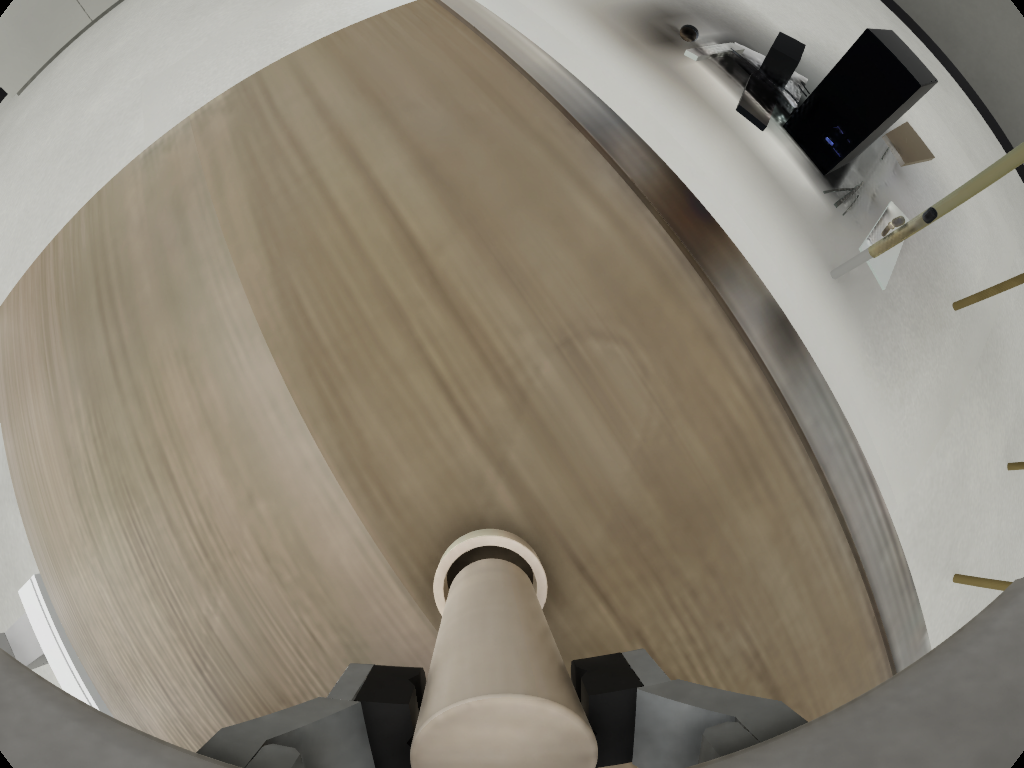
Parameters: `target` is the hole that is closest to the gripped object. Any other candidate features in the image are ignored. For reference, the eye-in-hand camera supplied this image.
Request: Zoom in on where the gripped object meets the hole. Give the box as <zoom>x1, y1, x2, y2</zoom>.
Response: <zoom>290, 380, 670, 760</zoom>
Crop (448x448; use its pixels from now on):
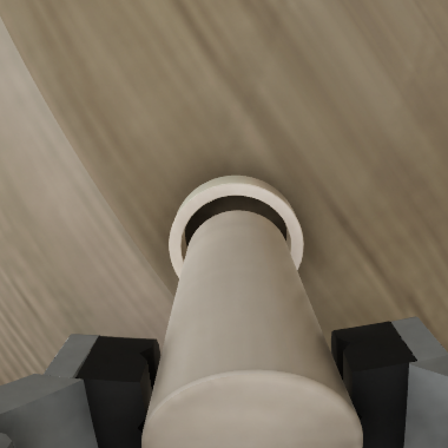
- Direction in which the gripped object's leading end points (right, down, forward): [-0.06, 0.15, 0.99]
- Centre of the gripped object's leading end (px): x=237, y=257
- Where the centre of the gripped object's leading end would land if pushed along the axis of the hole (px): x=237, y=253
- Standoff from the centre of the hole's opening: 4 mm
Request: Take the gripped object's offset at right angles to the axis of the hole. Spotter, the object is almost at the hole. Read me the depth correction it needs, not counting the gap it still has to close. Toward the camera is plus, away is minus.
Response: +2 mm
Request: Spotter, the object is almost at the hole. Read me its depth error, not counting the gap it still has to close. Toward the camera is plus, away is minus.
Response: -2 mm
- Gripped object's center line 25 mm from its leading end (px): x=239, y=290
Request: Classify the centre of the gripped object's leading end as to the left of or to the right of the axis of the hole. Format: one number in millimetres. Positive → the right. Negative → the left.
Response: 0
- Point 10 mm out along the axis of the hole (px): x=236, y=258
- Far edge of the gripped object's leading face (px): x=239, y=302
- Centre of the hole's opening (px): x=235, y=247
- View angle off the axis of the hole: 18°
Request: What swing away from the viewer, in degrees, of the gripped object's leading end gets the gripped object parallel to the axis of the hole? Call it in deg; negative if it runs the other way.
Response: 1
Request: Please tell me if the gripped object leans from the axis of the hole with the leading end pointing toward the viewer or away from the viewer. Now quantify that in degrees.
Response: Toward, 1°
